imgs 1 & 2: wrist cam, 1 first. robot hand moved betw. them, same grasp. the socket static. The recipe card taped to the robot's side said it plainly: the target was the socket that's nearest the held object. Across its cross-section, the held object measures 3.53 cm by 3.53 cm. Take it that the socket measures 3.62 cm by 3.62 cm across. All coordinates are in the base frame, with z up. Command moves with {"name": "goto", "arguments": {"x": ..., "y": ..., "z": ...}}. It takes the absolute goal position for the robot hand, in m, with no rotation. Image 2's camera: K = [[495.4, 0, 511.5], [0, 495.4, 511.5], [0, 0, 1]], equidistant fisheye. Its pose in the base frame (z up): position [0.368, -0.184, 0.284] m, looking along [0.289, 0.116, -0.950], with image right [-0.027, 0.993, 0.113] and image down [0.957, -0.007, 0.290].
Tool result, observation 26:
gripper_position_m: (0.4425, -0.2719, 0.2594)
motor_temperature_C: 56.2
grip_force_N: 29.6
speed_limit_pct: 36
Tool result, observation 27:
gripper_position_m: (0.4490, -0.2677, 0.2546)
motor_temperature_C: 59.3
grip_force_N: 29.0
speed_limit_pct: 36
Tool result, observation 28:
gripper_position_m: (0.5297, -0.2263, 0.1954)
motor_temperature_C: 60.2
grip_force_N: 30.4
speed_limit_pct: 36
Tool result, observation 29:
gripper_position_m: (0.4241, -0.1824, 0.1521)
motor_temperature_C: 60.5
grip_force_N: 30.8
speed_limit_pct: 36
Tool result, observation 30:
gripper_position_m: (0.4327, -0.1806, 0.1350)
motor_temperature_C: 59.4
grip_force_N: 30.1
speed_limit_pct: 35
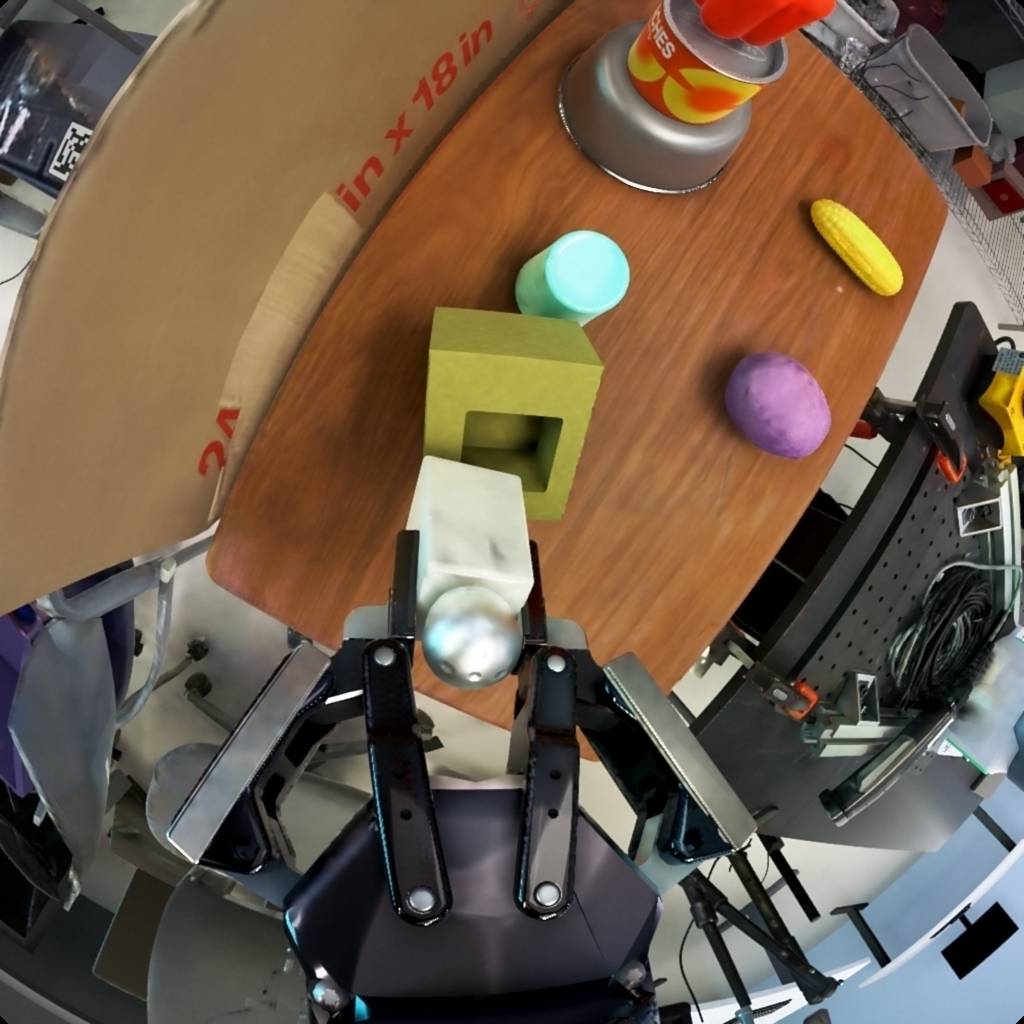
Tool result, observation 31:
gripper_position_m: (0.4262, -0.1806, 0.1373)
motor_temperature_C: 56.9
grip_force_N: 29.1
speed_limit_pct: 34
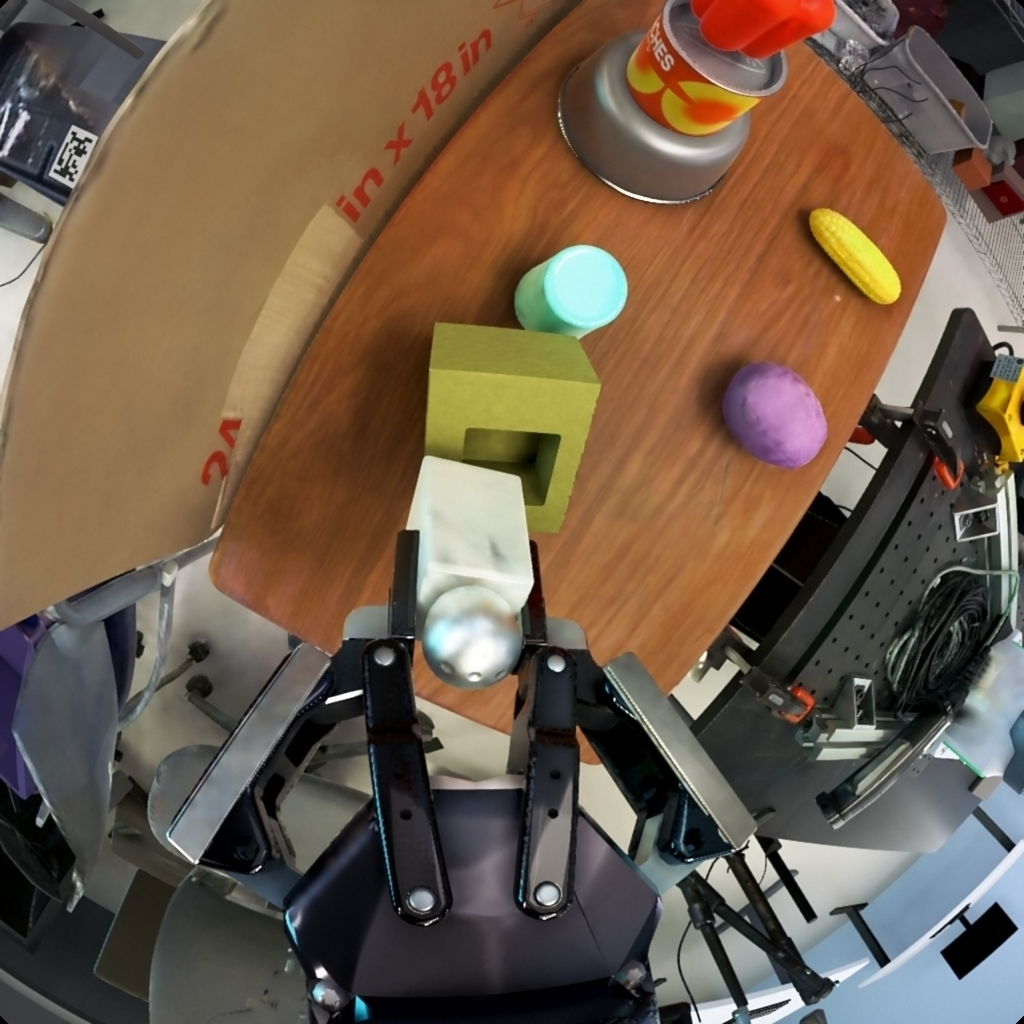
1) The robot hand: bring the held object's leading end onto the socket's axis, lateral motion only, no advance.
{"name": "goto", "arguments": {"x": 0.4230, "y": -0.1621, "z": 0.1388}}
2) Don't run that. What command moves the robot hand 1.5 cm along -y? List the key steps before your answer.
Now at (0.4262, -0.1806, 0.1373)
Move by (0.0000, -0.0150, 0.0000)
x: 0.4262 + 0.0000 = 0.4262
y: -0.1806 - 0.0150 = -0.1956
z: 0.1373 + 0.0000 = 0.1373
Answer: {"name": "goto", "arguments": {"x": 0.4262, "y": -0.1956, "z": 0.1373}}
